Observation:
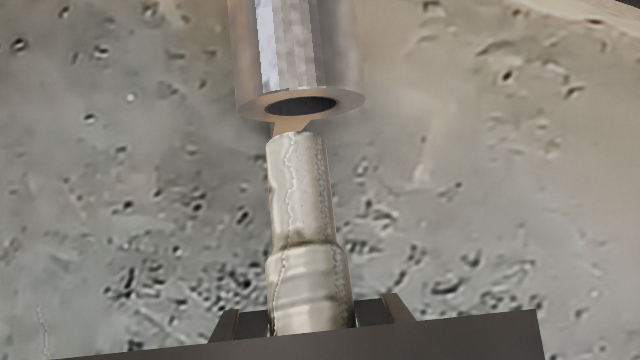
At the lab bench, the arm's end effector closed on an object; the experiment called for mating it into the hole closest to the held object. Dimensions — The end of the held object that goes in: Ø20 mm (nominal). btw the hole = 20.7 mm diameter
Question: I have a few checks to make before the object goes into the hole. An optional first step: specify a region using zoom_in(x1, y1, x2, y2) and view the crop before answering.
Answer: zoom_in(120, 30, 450, 360)
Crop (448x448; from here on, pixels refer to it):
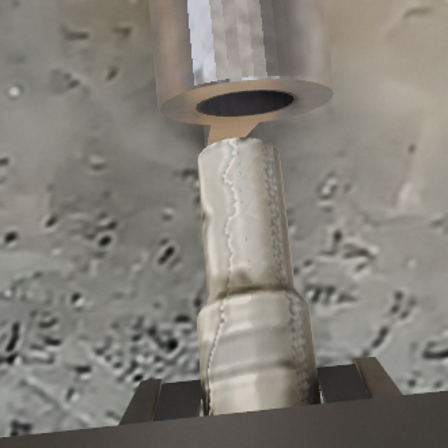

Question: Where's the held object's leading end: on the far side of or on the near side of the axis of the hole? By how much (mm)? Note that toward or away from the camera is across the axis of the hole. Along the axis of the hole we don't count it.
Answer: 0.0 mm

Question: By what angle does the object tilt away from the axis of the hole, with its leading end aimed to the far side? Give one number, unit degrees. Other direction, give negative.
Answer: 15

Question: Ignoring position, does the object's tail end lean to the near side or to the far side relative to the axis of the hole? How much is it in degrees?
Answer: 15 degrees to the near side

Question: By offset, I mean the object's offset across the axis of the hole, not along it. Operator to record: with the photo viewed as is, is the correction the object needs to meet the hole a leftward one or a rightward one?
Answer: Rightward

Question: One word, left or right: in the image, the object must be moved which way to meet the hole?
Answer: right

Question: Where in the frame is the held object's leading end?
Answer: (238, 155)

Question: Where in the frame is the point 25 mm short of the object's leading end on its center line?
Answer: (248, 262)

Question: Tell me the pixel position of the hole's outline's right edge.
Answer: (294, 99)

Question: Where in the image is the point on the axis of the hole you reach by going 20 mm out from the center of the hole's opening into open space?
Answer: (255, 193)

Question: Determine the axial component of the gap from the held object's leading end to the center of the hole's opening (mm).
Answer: 11.3

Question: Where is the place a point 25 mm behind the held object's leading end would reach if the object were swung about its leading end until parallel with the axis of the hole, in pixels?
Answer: (249, 269)

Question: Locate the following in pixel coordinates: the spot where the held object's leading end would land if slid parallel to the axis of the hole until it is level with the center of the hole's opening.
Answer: (233, 105)

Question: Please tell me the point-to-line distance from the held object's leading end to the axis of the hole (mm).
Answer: 3.1
